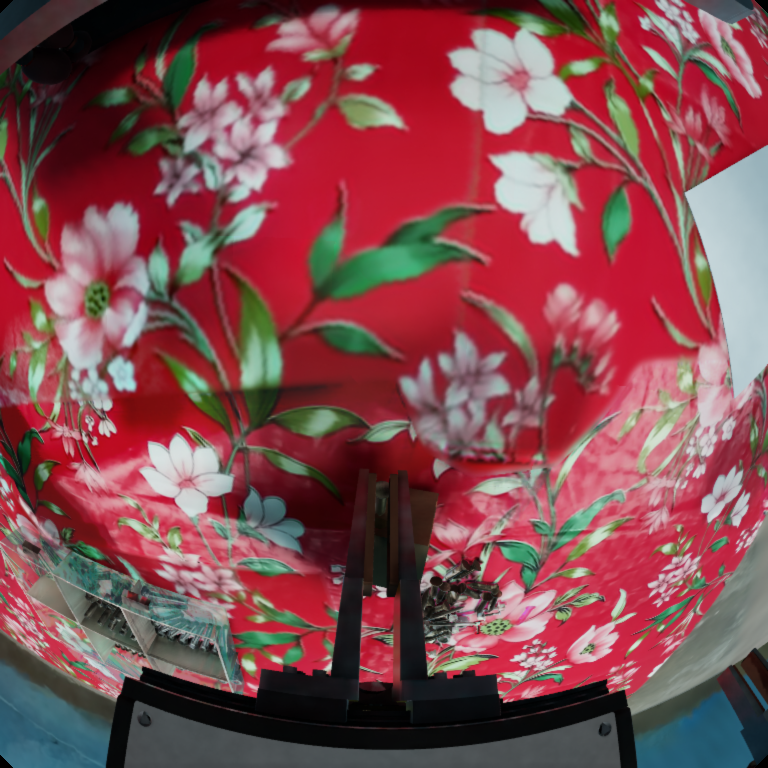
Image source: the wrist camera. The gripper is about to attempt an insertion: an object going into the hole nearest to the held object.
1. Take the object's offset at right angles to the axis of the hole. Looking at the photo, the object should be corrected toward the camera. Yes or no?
Yes

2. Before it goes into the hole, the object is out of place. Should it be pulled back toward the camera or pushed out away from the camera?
Pulled back

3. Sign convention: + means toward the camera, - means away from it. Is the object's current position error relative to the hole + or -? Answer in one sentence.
The error is -.

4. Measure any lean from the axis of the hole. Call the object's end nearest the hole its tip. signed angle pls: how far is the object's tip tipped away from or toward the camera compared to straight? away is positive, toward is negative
+26°
